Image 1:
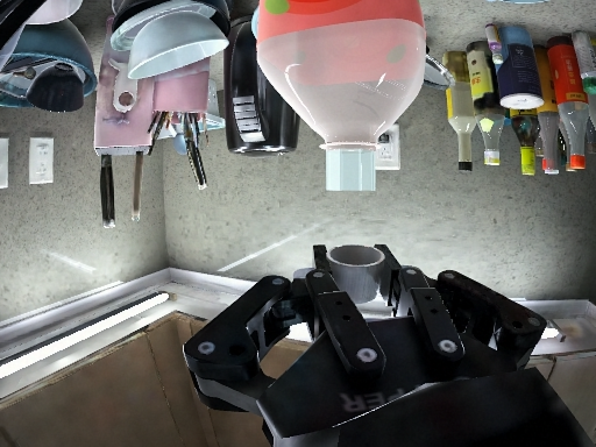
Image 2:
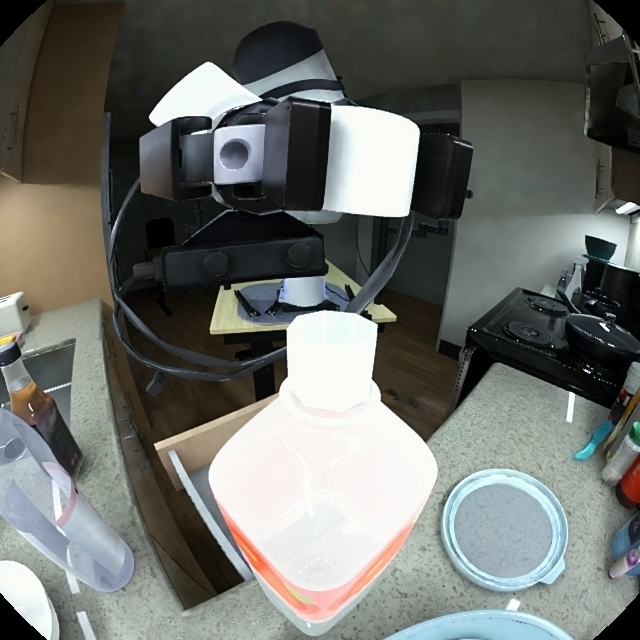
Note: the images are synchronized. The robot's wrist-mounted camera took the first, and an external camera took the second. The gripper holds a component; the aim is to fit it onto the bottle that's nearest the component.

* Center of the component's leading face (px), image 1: (355, 253)
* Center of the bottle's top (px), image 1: (350, 190)
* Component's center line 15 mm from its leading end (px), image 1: (353, 278)
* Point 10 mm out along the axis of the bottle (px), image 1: (350, 209)
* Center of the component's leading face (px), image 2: (348, 205)
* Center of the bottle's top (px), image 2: (333, 327)
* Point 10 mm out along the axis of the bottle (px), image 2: (335, 294)
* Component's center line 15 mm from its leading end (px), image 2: (353, 150)
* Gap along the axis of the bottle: 34.2 mm
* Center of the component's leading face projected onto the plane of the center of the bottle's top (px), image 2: (342, 324)
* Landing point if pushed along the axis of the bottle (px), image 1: (356, 190)

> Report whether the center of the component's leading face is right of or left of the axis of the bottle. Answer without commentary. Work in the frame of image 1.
Right

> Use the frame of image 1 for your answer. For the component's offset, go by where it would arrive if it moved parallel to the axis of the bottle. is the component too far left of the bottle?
no

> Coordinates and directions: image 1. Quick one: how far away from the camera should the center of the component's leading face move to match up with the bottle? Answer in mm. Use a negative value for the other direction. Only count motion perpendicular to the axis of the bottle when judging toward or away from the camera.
0.4

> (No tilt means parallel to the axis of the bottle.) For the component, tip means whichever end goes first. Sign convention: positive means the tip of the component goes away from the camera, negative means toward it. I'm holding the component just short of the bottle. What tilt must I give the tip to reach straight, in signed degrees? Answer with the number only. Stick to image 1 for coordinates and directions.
9

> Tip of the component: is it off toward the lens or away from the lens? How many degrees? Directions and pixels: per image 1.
Toward the lens, 9°

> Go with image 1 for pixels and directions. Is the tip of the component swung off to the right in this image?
Yes.

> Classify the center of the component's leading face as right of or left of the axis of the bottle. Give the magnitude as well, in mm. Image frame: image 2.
2.3 mm right

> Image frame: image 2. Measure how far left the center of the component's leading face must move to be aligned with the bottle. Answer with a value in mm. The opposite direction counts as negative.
2.3

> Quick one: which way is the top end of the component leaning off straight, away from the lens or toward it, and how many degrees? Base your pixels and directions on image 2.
Toward the lens, 8°

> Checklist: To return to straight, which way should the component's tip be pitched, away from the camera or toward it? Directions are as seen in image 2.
The tip should be pitched 8° toward the camera.
